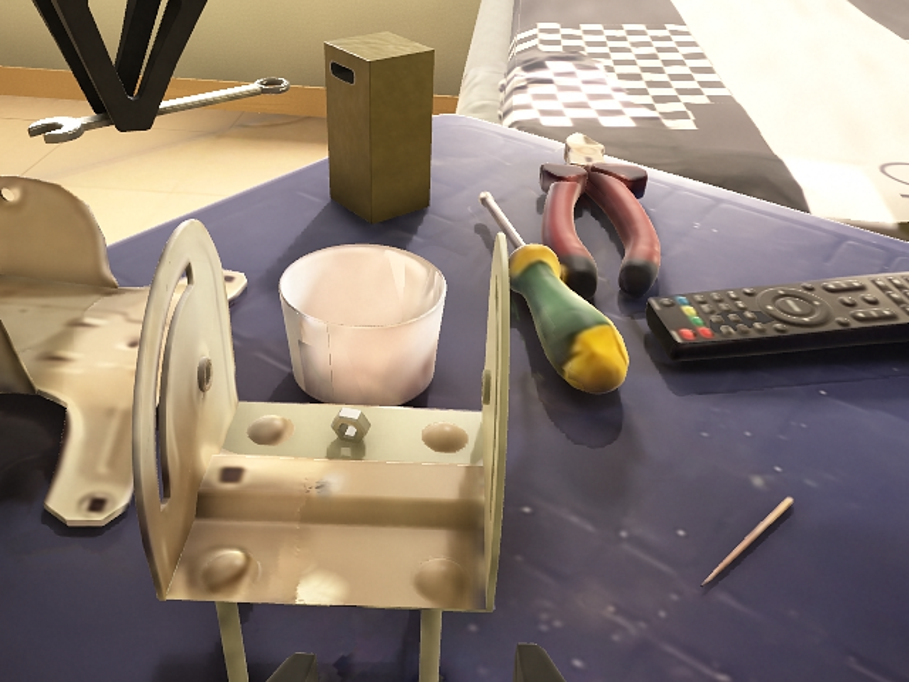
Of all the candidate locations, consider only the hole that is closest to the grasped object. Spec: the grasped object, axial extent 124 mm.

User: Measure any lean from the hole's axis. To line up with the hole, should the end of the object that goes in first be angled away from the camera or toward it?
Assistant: away
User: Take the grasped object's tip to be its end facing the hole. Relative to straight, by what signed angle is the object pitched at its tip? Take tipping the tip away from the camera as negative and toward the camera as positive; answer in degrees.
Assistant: +2°
